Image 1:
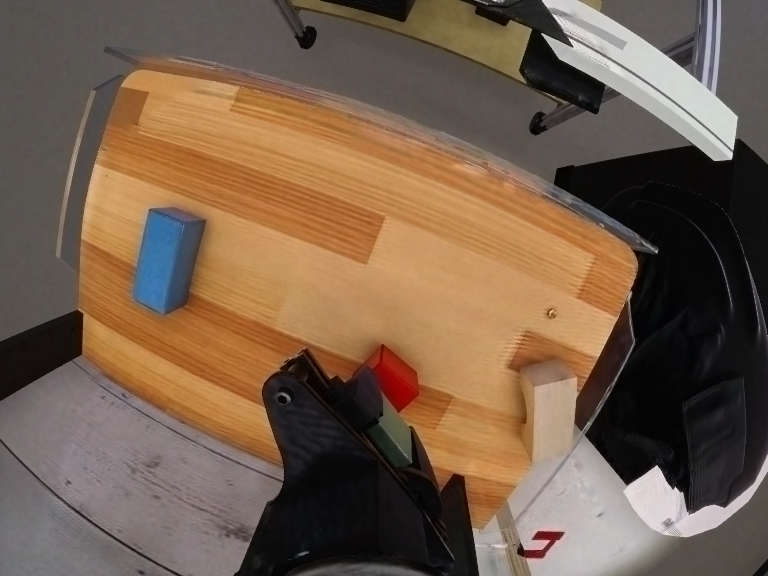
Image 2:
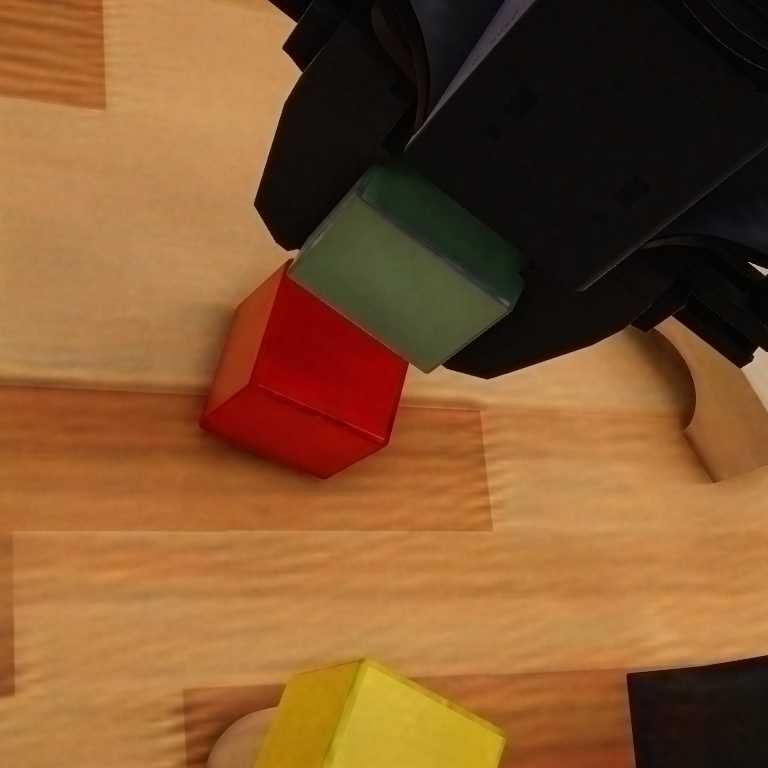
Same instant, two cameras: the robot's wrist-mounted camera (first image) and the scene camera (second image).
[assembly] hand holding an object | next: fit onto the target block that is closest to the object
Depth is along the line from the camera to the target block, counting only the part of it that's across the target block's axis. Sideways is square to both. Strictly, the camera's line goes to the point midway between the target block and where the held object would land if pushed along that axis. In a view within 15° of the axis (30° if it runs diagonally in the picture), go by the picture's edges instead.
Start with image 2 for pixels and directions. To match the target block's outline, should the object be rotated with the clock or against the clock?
against

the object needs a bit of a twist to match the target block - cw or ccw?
ccw

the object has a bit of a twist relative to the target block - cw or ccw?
cw

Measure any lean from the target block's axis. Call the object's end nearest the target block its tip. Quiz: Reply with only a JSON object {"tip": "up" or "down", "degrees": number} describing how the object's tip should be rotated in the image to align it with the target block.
{"tip": "up", "degrees": 3}

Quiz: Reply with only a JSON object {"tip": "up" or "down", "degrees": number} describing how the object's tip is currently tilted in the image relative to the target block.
{"tip": "down", "degrees": 3}

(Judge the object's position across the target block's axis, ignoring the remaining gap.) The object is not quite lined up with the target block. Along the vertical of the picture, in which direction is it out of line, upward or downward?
Upward

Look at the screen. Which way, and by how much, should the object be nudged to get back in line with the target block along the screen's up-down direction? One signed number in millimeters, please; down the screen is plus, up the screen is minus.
+6.9 mm

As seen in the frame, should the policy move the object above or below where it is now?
Below

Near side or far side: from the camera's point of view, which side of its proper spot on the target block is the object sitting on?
Near side

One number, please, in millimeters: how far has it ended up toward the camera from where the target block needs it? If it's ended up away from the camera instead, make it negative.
+3.9 mm
